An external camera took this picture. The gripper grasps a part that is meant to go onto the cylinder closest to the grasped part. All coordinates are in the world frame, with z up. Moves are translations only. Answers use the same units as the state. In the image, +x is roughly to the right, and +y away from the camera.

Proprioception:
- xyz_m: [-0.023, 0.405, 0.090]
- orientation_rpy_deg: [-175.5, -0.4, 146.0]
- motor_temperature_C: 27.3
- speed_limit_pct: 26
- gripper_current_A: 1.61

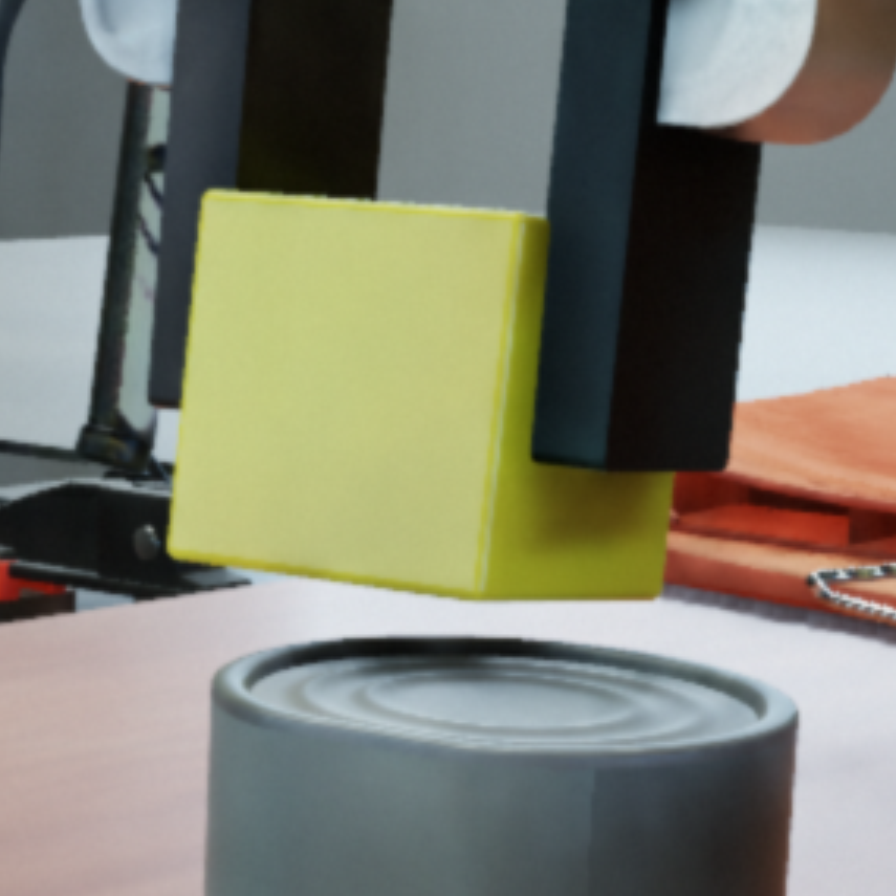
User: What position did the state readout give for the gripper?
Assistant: [-0.023, 0.405, 0.090]
